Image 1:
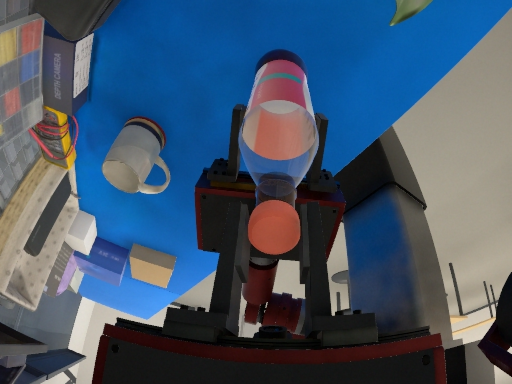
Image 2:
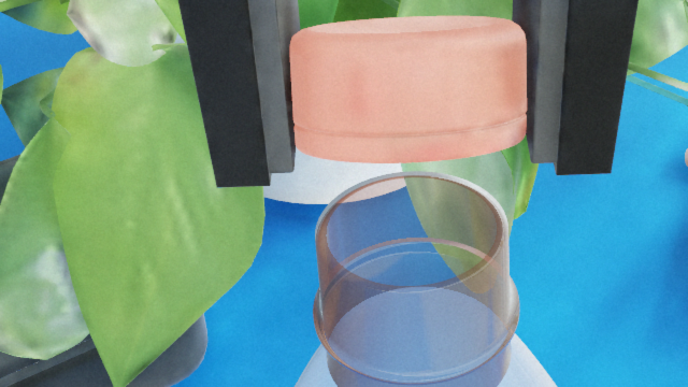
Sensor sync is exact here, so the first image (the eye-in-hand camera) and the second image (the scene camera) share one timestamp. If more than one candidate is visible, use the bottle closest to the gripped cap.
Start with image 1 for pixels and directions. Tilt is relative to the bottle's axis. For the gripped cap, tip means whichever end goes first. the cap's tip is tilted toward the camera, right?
no
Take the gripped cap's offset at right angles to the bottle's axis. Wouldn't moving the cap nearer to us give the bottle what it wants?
No
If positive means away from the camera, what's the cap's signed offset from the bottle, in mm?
-4.3 mm
